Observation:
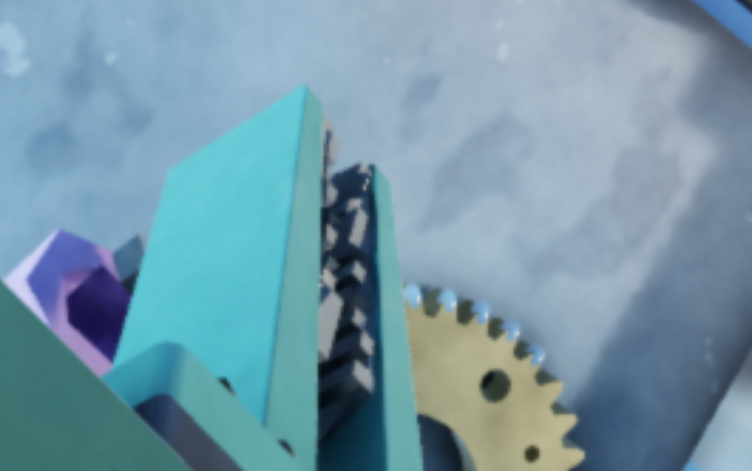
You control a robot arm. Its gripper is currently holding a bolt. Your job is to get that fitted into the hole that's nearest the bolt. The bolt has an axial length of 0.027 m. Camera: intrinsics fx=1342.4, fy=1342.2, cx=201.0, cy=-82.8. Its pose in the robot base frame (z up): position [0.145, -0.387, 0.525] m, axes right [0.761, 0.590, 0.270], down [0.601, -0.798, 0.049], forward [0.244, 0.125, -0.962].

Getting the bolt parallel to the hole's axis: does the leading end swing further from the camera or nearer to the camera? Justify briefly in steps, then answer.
If it were straight, the bolt would be seen about 56° from end-on
It's seen about 71° from end-on
Its tail end leans 71 - 56 = 15° further from the camera, so its leading end points nearer to the camera
Answer: further

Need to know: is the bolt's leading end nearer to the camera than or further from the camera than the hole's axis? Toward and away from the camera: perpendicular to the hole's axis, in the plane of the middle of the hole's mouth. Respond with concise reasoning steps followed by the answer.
Leading end at (136, 283), hole at (106, 312)
Gap along the axis ≈ 5.0 mm
Pushed straight in, it lands at (114, 303)
Its miss has a component of 11.6 px further from the camera
Scale that way ≈ 4.15 px/mm
Offset = 11.6 / 4.15 = 2.8 mm
Answer: further

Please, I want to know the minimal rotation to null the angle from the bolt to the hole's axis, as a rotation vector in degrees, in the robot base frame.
[11, -5, 9]

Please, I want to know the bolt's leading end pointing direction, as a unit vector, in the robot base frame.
[-0.18, -0.93, -0.31]
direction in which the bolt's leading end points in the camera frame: [-0.77, 0.62, 0.14]
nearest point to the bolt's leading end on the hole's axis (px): (128, 292)
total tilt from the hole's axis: 15°
